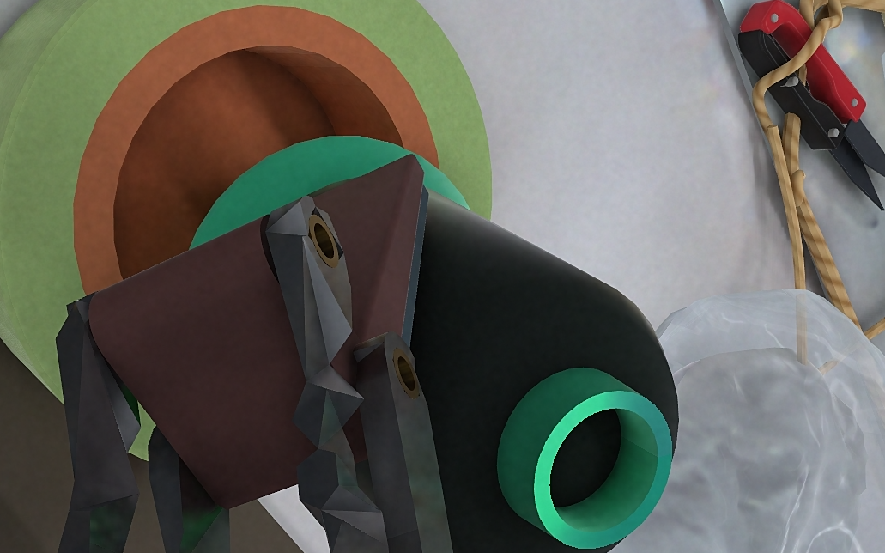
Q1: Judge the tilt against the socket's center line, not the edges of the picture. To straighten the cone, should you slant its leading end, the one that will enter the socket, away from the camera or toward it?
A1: toward

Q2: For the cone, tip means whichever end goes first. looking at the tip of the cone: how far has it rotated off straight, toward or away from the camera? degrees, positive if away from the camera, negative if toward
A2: +6°

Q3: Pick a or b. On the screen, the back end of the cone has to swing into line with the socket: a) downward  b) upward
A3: b

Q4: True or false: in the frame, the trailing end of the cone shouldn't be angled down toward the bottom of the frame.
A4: True

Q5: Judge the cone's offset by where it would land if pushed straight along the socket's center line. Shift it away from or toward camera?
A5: Toward

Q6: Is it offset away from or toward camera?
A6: Away

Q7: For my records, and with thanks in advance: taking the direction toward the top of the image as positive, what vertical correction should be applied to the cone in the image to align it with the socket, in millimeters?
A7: +13 mm
